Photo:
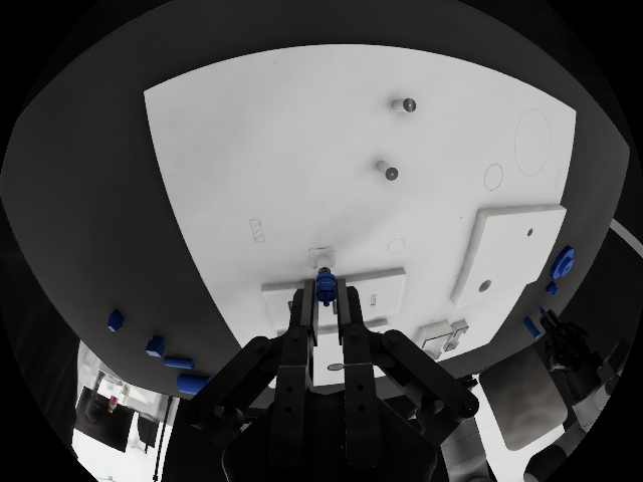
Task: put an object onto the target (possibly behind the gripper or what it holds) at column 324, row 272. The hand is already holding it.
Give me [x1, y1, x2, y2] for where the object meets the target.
[270, 230, 380, 340]
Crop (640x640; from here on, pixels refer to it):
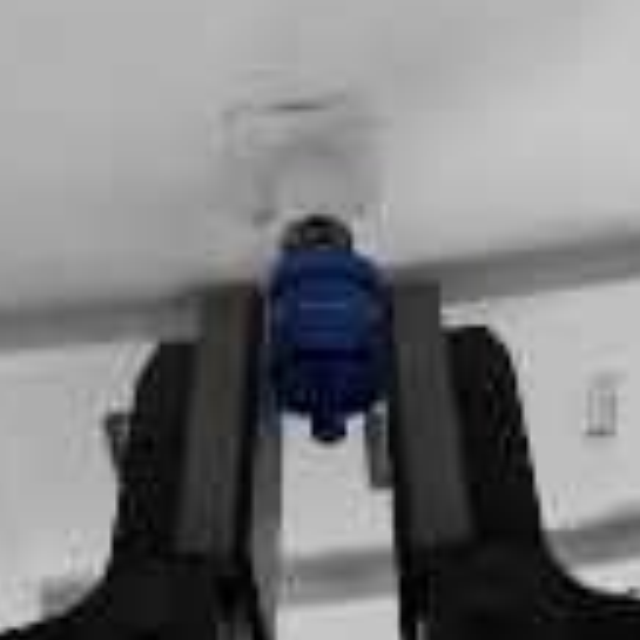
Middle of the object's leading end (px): (323, 287)
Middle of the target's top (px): (317, 246)
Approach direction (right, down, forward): [-0.08, -0.53, 0.84]
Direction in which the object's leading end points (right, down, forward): [0.00, -0.59, 0.81]
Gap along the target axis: 1.6 mm
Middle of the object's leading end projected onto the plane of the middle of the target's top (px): (322, 278)
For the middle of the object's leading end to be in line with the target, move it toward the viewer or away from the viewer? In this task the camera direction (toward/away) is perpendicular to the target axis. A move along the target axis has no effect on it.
Toward
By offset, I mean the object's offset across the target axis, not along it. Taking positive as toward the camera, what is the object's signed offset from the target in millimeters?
-5.0 mm
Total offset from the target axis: 5.0 mm
